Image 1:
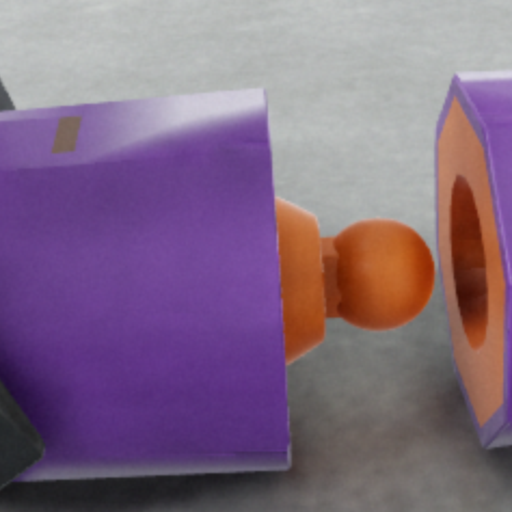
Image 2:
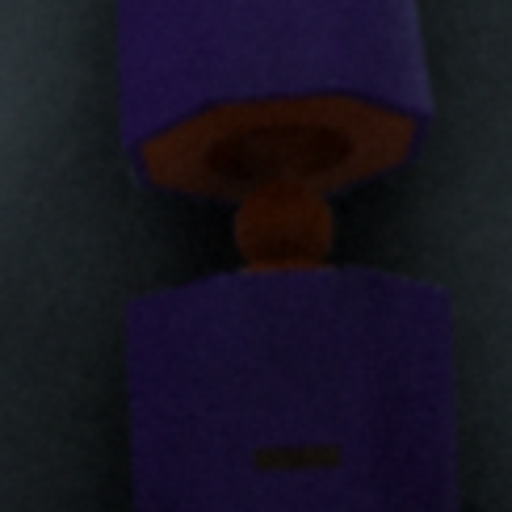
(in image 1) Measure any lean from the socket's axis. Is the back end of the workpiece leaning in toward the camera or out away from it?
away
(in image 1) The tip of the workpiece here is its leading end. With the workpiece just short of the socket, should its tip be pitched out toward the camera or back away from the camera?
Back away from the camera
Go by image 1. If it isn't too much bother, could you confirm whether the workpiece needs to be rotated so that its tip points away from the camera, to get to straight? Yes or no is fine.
Yes
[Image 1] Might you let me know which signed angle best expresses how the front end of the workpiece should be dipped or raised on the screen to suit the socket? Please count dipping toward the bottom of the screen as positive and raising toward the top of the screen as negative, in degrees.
-3°
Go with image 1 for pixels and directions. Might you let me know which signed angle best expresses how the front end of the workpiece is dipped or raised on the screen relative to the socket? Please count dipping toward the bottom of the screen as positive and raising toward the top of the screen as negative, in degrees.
+3°
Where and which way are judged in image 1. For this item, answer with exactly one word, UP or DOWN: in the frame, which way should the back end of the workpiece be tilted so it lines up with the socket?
DOWN
